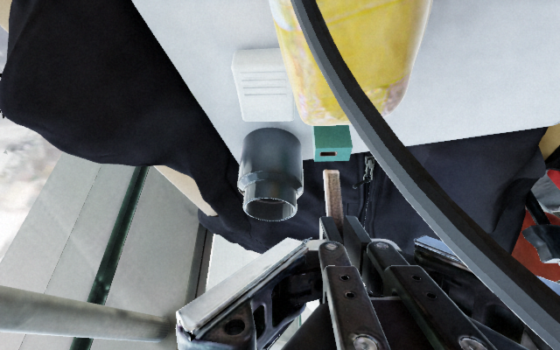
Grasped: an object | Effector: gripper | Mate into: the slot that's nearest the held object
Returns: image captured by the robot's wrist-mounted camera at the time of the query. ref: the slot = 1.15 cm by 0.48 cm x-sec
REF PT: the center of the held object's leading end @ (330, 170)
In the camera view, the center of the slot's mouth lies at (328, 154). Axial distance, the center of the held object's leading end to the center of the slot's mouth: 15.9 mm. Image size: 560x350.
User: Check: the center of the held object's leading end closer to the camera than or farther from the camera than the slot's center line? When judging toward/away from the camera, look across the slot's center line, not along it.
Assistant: Closer

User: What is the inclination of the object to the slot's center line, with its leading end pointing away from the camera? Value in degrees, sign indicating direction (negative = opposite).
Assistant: -9

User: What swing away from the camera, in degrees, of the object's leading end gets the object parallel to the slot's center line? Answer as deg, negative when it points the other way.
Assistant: 9

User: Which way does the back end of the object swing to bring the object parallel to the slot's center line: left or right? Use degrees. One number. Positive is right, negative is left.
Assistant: 1

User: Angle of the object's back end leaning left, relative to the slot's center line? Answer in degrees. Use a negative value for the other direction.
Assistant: 1

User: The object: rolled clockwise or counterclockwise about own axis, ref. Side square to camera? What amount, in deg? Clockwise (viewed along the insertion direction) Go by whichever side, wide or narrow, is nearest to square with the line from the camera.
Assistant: Clockwise, 16 degrees
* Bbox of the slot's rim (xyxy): [320, 151, 336, 156]
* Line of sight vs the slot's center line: 53 degrees
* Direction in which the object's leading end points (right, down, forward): [-0.01, -0.91, 0.41]
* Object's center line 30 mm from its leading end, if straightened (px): (335, 209)
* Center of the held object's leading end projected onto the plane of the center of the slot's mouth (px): (328, 152)
